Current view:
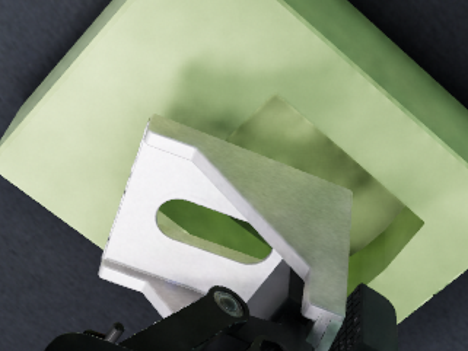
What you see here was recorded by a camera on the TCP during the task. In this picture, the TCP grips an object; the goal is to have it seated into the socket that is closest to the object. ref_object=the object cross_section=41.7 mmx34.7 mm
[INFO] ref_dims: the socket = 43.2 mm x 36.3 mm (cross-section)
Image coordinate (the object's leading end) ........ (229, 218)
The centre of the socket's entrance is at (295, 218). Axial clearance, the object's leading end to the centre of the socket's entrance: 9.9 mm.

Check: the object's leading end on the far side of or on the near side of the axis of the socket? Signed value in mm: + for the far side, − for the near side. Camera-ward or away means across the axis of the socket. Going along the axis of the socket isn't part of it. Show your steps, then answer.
Leading end at (229, 218), socket at (295, 218)
Gap along the axis ≈ 9.9 mm
Pushed straight in, it lands at (235, 191)
Its miss has a component of 14.6 px to the near side
Scale that way ≈ 4.23 px/mm
Offset = 14.6 / 4.23 = 3.5 mm
Final answer: -3.5

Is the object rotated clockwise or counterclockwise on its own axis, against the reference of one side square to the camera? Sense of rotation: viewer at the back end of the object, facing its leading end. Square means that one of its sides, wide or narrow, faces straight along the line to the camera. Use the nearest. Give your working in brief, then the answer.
Across its leading end, its midline runs from (139, 186) to (316, 249)
Square to the camera, that would run from (137, 196) to (319, 240)
So it's rolled about 7° clockwise
Final answer: clockwise

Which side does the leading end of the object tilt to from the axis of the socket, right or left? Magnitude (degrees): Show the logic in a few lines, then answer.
Leading end at (229, 218)
20 mm back along its center line: (214, 279)
If it were straight, that would be at (214, 278)
The difference has a component of 0.3 px left
At about 5.67 px/mm, that's 0.3 / 5.67 = 0.1 mm
Its back end leans asin(0.1 / 20) = 0° that way
Final answer: 0 degrees

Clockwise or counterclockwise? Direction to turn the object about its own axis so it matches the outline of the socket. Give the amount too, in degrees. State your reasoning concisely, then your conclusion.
Across its leading end, its midline runs from (139, 186) to (316, 249)
Matched to the socket, that would run from (155, 161) to (298, 272)
So it's rolled about 21° counterclockwise
Final answer: clockwise, 21 degrees

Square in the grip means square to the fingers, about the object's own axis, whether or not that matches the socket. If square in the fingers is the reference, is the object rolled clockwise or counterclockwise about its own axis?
counterclockwise
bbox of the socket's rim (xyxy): [156, 91, 435, 328]
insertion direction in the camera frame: [0.07, -0.56, 0.83]
